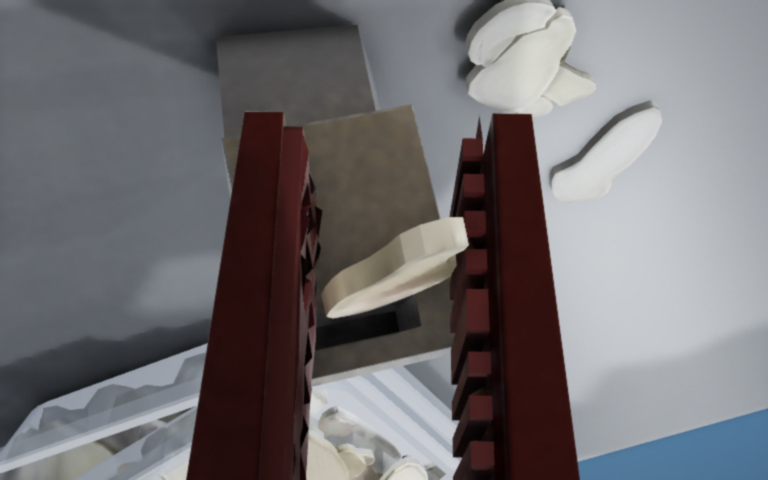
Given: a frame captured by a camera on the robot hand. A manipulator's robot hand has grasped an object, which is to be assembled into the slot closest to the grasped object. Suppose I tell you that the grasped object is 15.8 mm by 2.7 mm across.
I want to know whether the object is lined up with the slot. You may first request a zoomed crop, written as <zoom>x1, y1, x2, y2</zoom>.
<zoom>240, 150, 450, 360</zoom>
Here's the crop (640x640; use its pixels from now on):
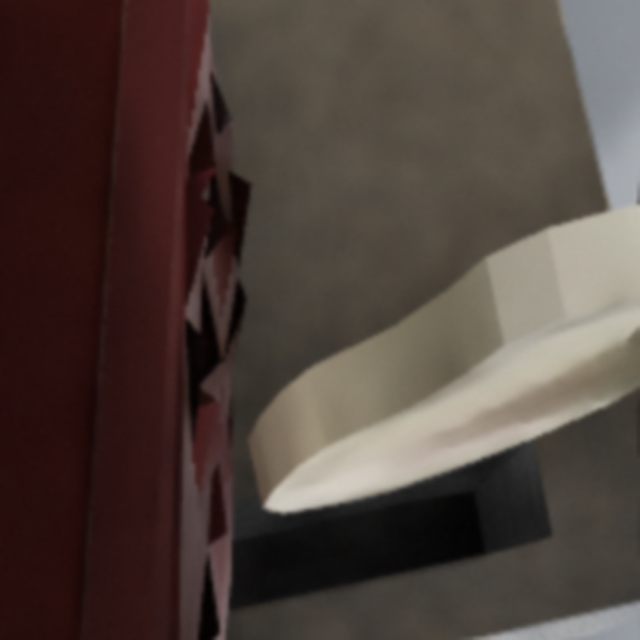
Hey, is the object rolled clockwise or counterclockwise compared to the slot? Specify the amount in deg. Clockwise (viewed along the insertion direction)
6 degrees counterclockwise
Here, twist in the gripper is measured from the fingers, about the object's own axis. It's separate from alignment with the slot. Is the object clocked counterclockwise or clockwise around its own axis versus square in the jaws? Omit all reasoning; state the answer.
counterclockwise
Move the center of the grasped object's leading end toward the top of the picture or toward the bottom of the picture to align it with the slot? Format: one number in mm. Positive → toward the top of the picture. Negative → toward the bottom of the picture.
0
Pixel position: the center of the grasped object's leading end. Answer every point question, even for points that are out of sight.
(427, 445)
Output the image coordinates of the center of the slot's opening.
(368, 524)
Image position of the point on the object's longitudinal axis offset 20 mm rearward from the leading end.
(499, 357)
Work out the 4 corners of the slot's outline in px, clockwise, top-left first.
(175, 511), (533, 433), (558, 538), (199, 619)
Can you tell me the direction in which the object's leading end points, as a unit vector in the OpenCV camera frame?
[-0.12, 0.21, 0.97]
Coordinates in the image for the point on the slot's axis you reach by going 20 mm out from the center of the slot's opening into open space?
(418, 470)
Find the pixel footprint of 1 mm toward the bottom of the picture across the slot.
19.9
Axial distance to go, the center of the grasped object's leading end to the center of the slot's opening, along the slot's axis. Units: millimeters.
Can't tell exactly when looking along the axis: about 22 to 37 mm. A side view would help.
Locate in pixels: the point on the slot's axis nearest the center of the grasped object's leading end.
(434, 452)
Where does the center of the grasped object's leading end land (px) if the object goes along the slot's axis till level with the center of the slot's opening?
(362, 518)
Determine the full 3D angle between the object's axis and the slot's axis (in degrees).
0
